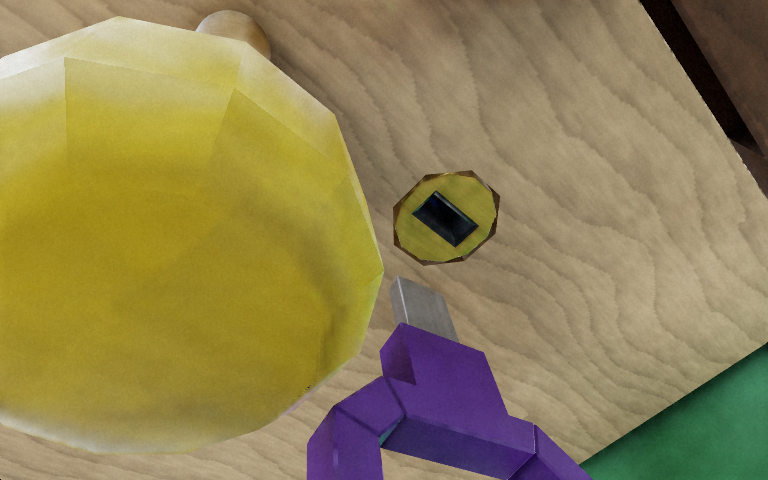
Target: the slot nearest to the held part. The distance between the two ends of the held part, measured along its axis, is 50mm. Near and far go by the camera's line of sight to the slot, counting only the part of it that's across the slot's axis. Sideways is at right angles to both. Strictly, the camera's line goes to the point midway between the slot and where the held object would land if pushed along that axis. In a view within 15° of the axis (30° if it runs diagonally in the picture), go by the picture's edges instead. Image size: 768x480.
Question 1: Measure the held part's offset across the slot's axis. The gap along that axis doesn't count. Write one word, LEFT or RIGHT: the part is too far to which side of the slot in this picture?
LEFT

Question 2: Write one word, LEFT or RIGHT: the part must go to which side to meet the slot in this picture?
RIGHT

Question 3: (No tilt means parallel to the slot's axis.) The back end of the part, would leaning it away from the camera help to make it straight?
Yes

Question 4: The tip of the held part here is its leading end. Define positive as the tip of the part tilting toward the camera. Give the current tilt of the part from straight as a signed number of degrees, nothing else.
-3.9

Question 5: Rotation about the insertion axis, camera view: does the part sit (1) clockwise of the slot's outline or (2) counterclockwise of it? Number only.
2

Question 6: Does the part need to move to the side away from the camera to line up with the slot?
No

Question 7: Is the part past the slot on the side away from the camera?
Yes

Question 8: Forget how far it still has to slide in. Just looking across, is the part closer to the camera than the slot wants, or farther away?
farther away

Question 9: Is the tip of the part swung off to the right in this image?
Yes.
